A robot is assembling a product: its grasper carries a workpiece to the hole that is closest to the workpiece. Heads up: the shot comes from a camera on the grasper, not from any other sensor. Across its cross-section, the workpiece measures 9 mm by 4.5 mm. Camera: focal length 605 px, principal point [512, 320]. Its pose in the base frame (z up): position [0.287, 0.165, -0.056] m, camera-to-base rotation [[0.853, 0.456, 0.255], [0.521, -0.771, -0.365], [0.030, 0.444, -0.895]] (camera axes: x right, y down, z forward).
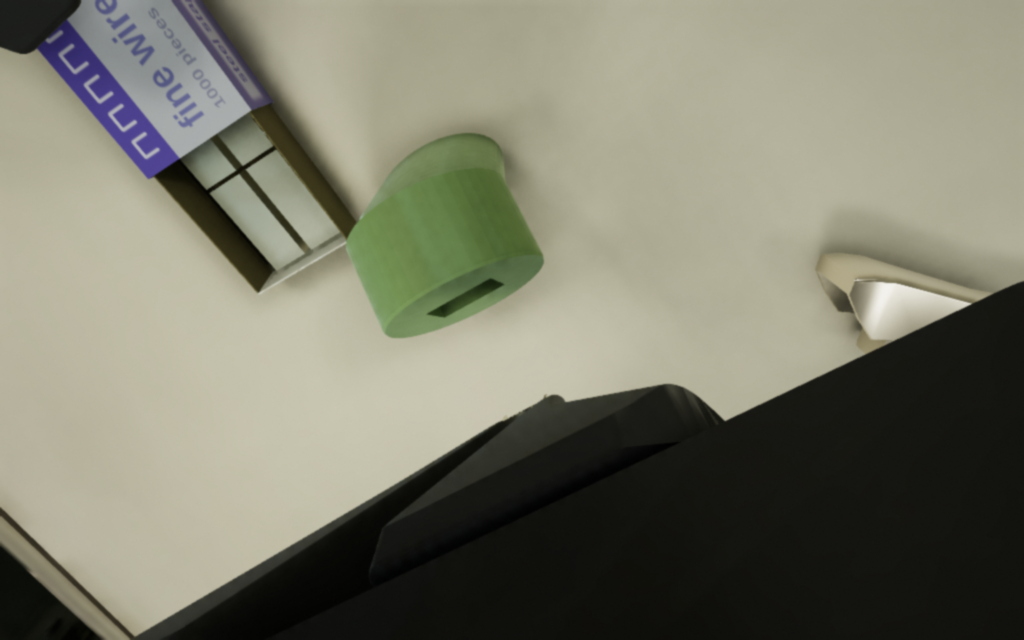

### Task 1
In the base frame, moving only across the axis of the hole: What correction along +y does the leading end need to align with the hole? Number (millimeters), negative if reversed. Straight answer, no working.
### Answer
-2.7
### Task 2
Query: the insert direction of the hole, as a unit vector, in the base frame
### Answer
[-0.73, 0.39, -0.56]
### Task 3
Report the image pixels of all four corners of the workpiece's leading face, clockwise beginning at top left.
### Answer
[504, 415], [546, 393], [544, 399], [500, 422]
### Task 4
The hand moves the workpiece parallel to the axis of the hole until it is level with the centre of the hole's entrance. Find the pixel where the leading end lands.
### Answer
[468, 292]
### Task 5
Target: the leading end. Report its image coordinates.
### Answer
[524, 407]
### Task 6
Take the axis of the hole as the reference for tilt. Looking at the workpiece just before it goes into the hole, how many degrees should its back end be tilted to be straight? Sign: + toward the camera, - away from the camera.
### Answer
+11°
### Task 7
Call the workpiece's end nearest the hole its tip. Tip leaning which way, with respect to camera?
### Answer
Toward the camera.
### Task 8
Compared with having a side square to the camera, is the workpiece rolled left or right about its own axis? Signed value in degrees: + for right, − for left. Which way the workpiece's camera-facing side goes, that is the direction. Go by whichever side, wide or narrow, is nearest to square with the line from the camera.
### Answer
-13
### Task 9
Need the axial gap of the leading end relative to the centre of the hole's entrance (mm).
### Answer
23.8
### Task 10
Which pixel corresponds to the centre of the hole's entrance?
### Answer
[466, 298]
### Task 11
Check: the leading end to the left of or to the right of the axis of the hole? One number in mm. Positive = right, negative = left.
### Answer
0.9
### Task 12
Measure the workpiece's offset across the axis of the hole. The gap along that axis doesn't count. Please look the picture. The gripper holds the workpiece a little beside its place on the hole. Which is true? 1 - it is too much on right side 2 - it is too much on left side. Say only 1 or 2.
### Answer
1
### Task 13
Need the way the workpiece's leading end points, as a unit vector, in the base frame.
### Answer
[-0.82, 0.43, -0.38]
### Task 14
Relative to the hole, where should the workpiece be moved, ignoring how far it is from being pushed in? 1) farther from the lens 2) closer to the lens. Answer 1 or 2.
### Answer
1
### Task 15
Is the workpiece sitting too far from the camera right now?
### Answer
No
